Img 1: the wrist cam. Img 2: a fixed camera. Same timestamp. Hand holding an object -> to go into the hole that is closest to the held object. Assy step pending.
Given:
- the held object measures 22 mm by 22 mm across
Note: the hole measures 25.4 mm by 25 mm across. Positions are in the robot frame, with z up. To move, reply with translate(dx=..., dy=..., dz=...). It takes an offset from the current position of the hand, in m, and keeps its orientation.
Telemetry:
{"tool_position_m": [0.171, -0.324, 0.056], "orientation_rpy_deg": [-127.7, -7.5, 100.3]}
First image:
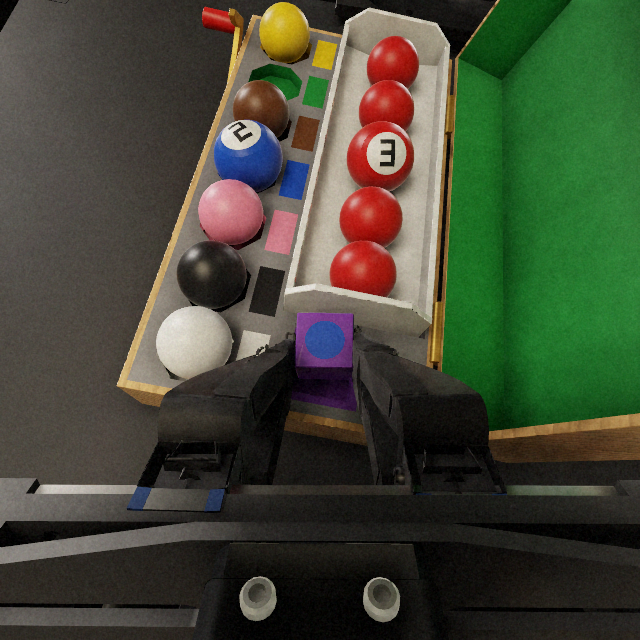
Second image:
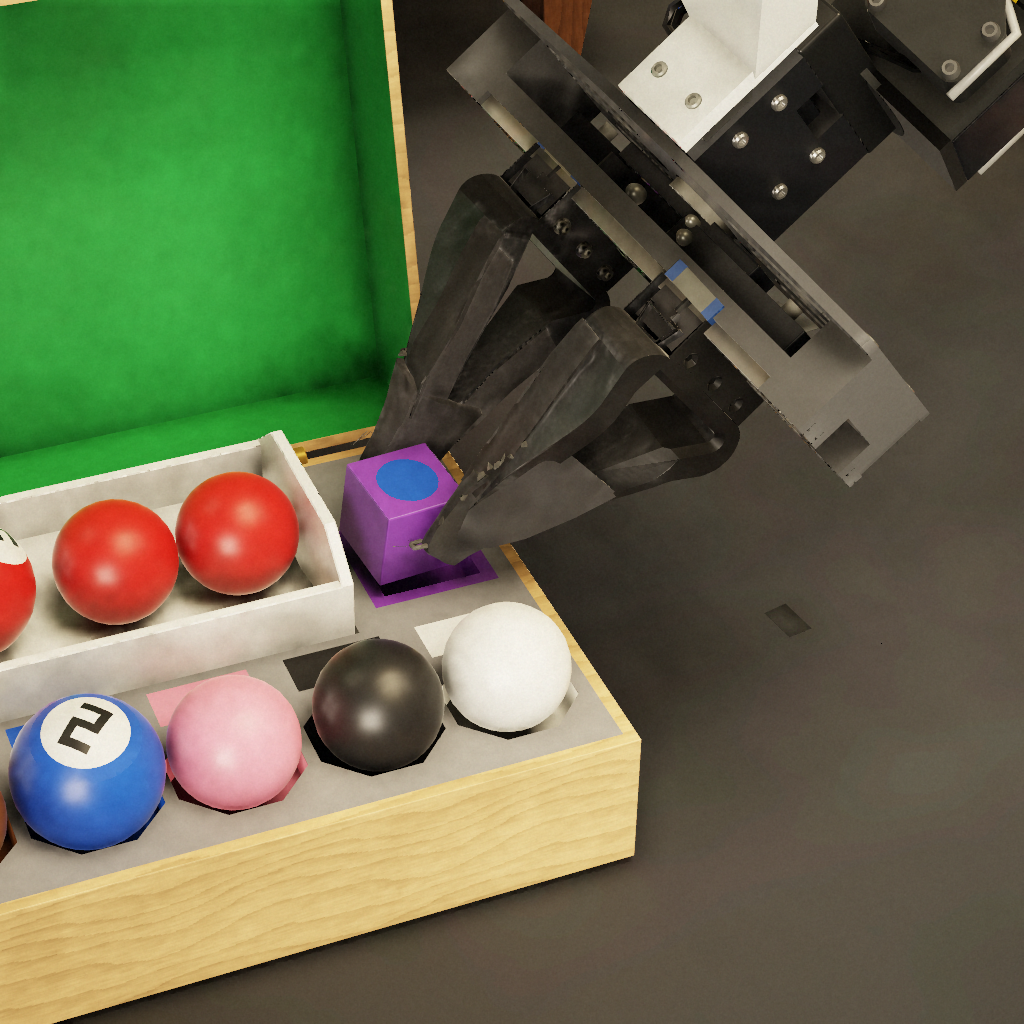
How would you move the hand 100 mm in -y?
translate(dx=0.000, dy=-0.100, dz=0.000)
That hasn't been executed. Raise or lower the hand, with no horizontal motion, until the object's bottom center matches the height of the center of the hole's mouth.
translate(dx=0.000, dy=0.000, dz=-0.005)
